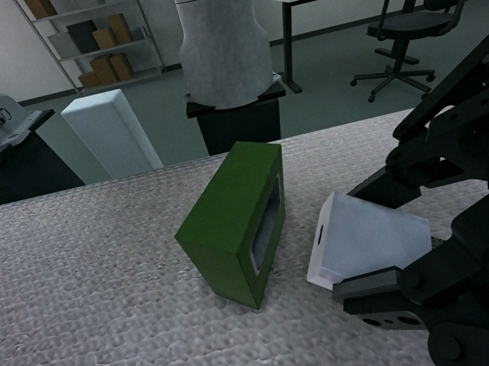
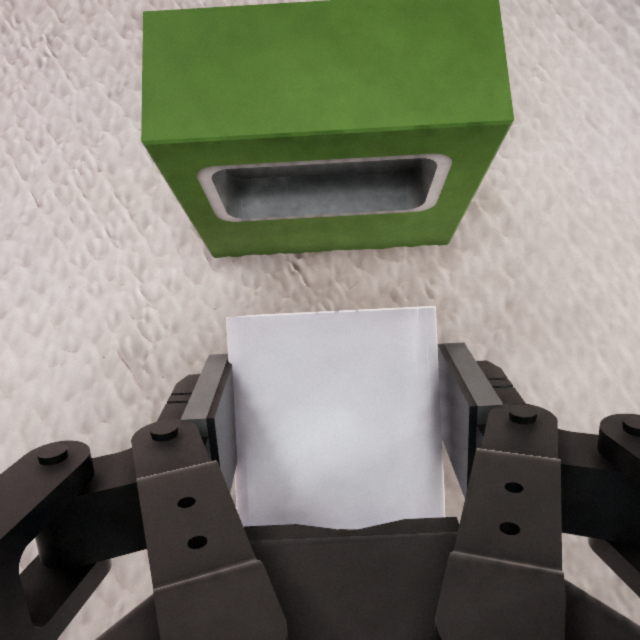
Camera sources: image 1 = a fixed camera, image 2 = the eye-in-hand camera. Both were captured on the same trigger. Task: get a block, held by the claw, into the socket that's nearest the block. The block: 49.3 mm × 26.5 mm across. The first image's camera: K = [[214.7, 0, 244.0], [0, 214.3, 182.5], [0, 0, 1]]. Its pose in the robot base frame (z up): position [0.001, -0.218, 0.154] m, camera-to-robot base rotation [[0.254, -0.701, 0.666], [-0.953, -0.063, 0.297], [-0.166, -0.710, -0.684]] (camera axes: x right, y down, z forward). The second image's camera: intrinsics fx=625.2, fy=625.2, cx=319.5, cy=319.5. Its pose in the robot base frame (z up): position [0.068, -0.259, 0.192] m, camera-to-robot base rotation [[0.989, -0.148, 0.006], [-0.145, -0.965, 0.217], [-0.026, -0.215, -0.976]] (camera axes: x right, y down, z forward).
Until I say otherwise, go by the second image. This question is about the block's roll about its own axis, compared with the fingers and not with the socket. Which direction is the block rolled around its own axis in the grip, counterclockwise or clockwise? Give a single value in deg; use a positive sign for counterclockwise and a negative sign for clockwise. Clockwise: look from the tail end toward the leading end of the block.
10

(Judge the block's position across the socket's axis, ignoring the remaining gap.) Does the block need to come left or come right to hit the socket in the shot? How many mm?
Left, 0.6 mm

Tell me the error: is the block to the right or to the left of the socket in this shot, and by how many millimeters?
To the right, 0.6 millimeters

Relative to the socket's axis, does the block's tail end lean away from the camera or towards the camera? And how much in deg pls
14° away

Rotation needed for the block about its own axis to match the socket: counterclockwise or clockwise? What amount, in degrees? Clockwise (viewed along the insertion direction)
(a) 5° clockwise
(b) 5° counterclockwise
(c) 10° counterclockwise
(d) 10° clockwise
d

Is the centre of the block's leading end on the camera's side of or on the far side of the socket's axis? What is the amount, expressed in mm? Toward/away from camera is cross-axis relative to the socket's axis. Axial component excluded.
4.1 mm to the far side

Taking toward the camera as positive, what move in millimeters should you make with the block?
4.1 mm
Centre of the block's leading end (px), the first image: x=320, y=234
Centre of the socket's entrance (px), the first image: x=268, y=221
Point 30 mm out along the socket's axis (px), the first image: x=320, y=231
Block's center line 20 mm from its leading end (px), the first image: x=356, y=247
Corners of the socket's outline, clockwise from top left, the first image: x=277, y=173, x=280, y=204, x=258, y=273, x=250, y=246
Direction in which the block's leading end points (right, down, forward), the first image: [-0.94, -0.30, 0.19]
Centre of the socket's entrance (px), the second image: x=325, y=191
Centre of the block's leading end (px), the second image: x=334, y=311
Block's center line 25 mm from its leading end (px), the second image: x=339, y=412
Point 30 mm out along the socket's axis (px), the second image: x=331, y=307
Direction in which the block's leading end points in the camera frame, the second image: [-0.05, -1.00, -0.03]
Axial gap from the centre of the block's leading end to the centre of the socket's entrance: 30.1 mm
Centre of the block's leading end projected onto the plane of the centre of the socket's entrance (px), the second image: x=327, y=197
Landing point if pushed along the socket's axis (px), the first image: x=269, y=224

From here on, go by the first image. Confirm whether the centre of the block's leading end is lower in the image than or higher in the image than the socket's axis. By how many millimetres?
1.7 mm lower

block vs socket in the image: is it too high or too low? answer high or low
low
